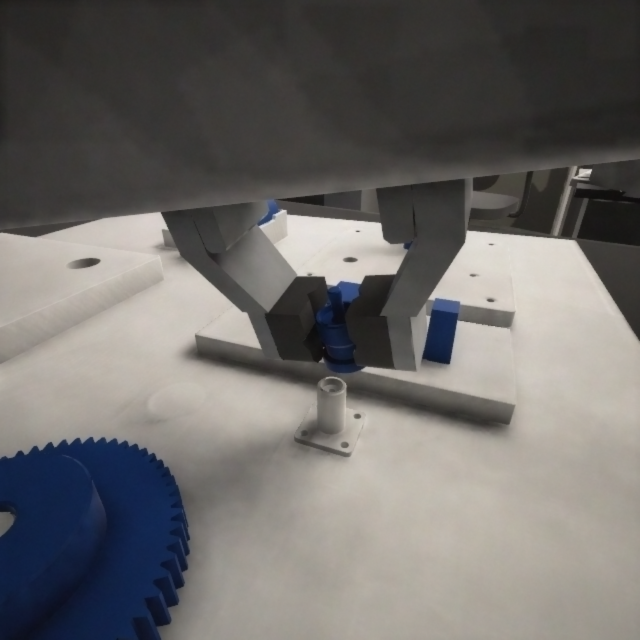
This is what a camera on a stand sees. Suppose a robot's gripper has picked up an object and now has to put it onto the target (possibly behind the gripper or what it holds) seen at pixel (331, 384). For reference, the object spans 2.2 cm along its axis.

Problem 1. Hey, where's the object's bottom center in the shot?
(348, 357)

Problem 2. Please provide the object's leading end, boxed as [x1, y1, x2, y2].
[324, 342, 374, 374]

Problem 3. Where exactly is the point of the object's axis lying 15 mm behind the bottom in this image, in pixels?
(338, 312)

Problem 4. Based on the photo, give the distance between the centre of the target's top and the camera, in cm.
11.0 cm

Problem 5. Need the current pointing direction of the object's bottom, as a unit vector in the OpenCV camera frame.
[0.21, 0.82, 0.53]

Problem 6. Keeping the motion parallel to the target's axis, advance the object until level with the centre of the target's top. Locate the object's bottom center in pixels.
(348, 382)

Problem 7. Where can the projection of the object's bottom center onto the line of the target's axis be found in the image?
(332, 359)

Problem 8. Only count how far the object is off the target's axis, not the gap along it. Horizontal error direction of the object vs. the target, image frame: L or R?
R

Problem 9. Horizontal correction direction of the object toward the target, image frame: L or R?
L

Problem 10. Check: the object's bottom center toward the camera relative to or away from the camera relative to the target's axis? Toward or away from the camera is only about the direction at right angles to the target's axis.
Away

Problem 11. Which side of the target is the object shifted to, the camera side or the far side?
The far side, 1 mm.

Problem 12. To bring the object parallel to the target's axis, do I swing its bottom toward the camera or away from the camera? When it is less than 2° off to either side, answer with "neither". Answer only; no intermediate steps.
Toward

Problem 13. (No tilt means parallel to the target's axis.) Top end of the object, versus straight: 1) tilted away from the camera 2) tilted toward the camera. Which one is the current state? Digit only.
2

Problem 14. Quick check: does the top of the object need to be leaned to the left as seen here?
No.

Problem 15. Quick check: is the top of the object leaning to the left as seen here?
Yes.
